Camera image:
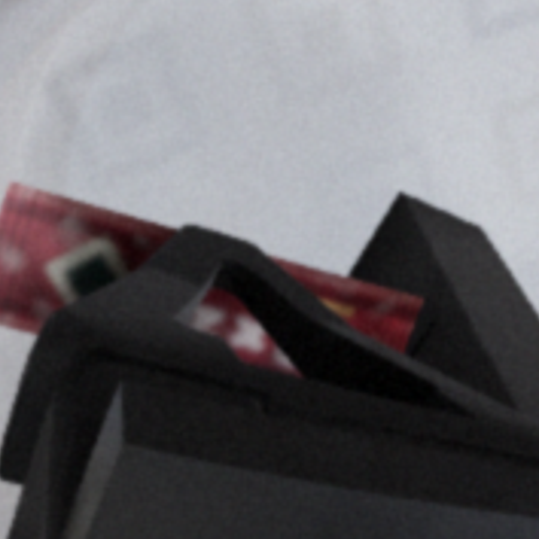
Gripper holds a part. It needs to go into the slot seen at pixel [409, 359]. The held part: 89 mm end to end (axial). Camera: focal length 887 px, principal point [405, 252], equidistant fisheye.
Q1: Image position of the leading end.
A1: [402, 356]

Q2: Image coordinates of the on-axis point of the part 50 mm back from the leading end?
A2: [179, 301]

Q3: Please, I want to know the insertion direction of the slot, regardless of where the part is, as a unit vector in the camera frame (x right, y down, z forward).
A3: [0.82, 0.34, 0.45]

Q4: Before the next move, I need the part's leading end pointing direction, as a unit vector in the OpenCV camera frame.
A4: [0.84, 0.25, 0.49]

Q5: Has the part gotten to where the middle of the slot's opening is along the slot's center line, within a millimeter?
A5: no

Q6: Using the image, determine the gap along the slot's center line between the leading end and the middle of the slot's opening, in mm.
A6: 8 mm

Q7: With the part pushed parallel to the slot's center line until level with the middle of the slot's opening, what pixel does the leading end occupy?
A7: [433, 366]

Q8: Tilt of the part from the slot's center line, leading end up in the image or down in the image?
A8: up

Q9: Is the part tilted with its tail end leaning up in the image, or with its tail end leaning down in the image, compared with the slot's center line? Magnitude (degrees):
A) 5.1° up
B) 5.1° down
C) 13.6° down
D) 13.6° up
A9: B

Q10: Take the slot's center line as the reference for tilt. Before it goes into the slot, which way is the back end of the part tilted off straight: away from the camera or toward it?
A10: The back end is tilted 1.7° toward the camera.

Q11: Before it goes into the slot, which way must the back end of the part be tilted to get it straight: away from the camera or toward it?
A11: The back end must be tilted 1.7° away from the camera.

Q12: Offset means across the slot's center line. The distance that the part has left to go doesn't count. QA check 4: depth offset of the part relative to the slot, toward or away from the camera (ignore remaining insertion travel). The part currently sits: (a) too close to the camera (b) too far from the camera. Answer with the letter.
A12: a

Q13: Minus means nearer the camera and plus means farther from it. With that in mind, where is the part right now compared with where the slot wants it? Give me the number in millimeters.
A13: -11 mm
